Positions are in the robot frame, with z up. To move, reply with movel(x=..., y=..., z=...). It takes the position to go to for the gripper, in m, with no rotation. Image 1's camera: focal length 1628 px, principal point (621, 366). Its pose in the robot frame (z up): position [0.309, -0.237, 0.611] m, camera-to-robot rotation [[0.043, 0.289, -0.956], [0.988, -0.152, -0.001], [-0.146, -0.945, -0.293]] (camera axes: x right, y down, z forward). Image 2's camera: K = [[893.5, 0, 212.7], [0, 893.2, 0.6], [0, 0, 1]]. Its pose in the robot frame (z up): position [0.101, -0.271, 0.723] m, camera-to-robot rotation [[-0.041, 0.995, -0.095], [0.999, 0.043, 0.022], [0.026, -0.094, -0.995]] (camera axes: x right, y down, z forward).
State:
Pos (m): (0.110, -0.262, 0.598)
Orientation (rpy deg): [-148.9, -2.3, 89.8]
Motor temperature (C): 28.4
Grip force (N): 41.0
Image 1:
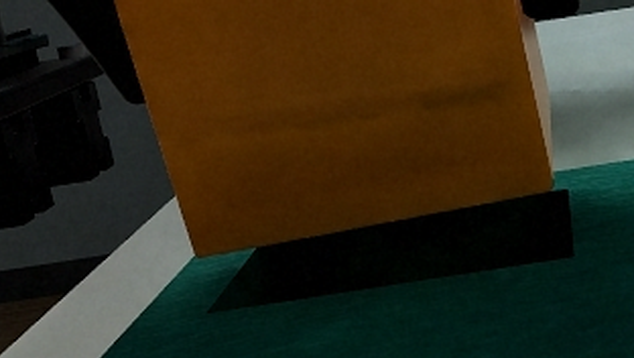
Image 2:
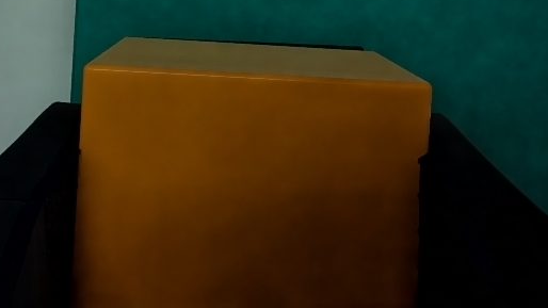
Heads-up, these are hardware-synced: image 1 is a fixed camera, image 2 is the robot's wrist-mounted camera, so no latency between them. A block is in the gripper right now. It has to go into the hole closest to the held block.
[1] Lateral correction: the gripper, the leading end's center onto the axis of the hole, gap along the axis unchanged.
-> movel(x=0.110, y=-0.262, z=0.598)
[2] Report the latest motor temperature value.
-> 28.4 C
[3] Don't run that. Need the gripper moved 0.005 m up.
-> movel(x=0.110, y=-0.262, z=0.603)
